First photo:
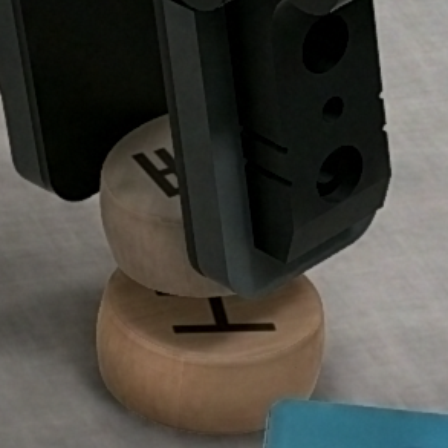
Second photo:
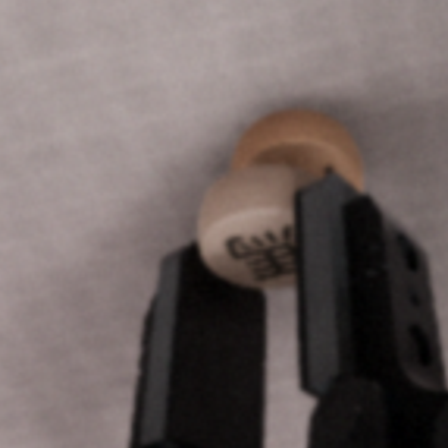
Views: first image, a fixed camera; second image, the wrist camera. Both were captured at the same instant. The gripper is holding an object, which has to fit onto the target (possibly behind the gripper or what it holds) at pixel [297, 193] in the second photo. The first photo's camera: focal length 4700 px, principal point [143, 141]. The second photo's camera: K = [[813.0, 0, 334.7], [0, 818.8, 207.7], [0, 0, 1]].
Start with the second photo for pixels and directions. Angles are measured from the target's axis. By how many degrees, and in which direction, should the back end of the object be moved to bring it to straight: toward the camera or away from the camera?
11°, toward the camera
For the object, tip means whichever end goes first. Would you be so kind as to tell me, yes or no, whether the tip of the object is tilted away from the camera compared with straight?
No
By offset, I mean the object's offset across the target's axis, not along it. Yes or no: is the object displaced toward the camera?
Yes
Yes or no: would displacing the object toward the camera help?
No
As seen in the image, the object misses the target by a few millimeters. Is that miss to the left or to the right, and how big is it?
To the left, 5.1 mm
